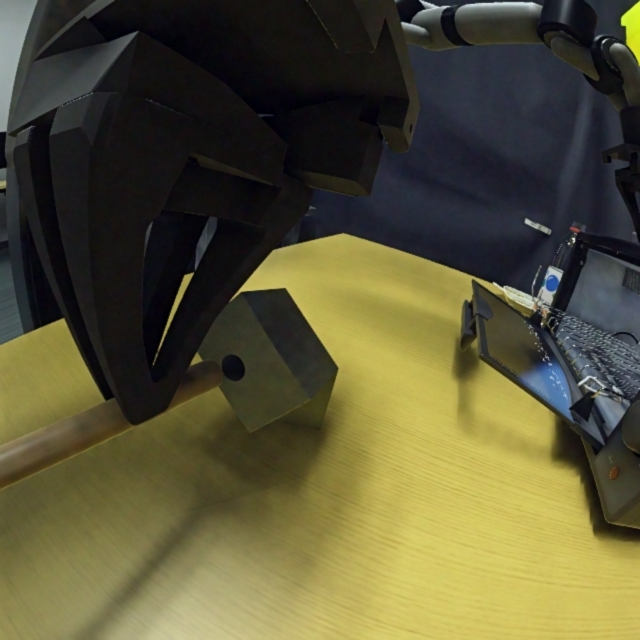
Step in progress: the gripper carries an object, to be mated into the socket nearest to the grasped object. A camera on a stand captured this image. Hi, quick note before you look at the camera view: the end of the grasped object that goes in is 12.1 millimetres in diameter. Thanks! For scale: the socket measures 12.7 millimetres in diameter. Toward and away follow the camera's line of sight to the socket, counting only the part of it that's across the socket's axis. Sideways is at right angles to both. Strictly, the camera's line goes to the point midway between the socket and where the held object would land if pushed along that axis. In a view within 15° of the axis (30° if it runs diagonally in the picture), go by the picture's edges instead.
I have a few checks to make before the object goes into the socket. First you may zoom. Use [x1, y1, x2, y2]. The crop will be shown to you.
[160, 310, 260, 410]
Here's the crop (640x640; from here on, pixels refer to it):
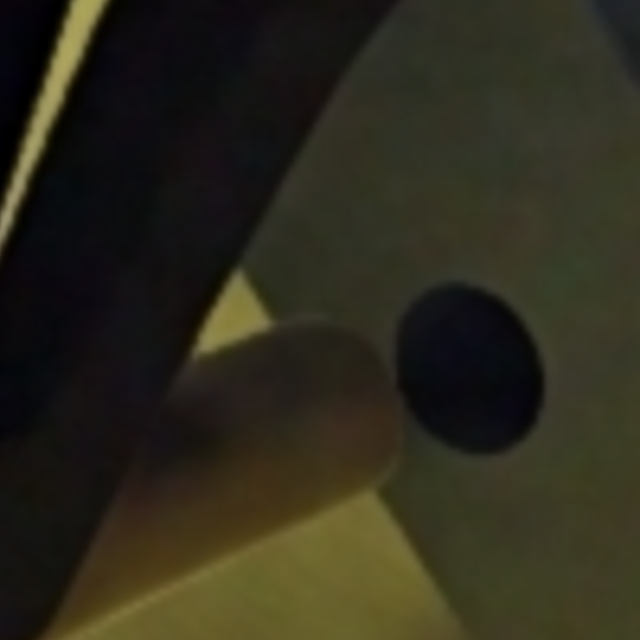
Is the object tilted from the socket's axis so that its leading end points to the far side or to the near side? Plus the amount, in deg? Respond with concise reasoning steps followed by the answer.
If it were straight, the object would be seen about 40° from end-on
It's seen about 41° from end-on
Its back end leans 41 - 40 = 1° to the far side, so its leading end points to the near side
Answer: 1° to the near side
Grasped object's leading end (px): (343, 399)
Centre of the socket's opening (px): (467, 370)
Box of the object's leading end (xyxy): [272, 311, 416, 486]
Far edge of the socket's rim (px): (404, 400)
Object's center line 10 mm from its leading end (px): (245, 443)
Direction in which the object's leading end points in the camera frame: [0.31, -0.13, 0.94]
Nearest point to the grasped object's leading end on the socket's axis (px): (338, 433)
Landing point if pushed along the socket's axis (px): (473, 339)
